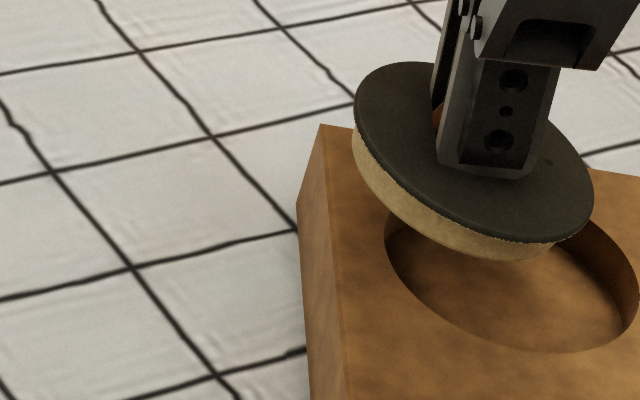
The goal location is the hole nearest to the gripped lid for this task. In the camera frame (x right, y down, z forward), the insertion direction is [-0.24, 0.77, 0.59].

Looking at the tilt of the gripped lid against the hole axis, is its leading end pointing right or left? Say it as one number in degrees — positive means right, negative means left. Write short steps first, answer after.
Leading end at [455, 182]
10 mm back along its center line: [474, 150]
If it were straight, that would be at [467, 148]
The difference has a component of 7.1 px right
At about 4.43 px/mm, that's 7.1 / 4.43 = 1.6 mm
Its top leans asin(1.6 / 10) = 9° that way, so its leading end points left
Answer: -9
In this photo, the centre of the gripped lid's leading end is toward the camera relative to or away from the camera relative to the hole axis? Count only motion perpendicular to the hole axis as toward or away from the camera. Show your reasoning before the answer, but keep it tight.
Leading end at [455, 182], hole at [512, 261]
Gap along the axis ≈ 13.8 mm
Pushed straight in, it lands at [439, 228]
Its miss has a component of 5.5 px away from the camera
Scale that way ≈ 2.53 px/mm
Offset = 5.5 / 2.53 = 2.2 mm
Answer: Away
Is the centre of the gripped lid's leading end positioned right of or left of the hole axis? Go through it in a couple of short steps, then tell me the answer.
Leading end at [455, 182], hole at [512, 261]
Gap along the axis ≈ 13.8 mm
Pushed straight in, it lands at [439, 228]
Its miss has a component of 80.2 px left
Scale that way ≈ 4.32 px/mm
Offset = 80.2 / 4.32 = 18.6 mm
Answer: Left
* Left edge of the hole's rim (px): [387, 215]
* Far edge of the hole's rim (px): [536, 191]
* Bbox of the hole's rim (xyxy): [383, 178, 638, 353]
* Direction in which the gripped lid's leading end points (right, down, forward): [-0.40, 0.73, 0.56]
